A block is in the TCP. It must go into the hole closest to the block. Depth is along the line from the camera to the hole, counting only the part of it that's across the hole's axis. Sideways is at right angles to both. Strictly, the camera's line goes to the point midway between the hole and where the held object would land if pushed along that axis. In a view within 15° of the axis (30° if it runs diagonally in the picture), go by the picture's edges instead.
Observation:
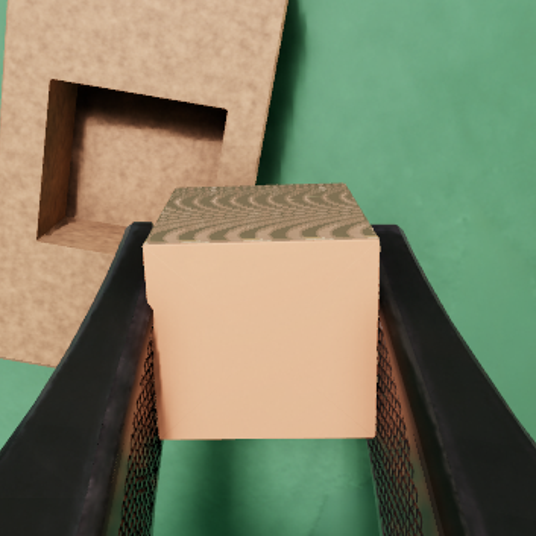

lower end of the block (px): (262, 261)
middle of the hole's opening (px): (128, 177)
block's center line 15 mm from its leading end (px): (262, 297)
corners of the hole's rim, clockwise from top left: (49, 78), (228, 109), (201, 270), (36, 241)
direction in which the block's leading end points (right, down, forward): [0.04, -0.24, 0.97]
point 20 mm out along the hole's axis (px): (100, 205)
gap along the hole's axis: 11.4 mm
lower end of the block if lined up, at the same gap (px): (114, 192)
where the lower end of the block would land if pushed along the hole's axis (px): (262, 240)
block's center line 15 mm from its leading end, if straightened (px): (261, 297)
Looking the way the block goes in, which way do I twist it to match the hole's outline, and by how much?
Clockwise, 12°
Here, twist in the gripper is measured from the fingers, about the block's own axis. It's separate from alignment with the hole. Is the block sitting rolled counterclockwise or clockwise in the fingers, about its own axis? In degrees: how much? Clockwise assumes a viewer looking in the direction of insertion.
2° counterclockwise
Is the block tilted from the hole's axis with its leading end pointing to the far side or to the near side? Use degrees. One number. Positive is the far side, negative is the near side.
0
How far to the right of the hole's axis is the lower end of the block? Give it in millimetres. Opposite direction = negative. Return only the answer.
29.9
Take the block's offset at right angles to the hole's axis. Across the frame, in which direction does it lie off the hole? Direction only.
right
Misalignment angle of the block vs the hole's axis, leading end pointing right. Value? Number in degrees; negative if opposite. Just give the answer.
-1
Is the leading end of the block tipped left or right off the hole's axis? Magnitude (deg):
1° left
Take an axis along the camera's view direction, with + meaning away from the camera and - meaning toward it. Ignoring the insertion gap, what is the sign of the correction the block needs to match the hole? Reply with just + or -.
-
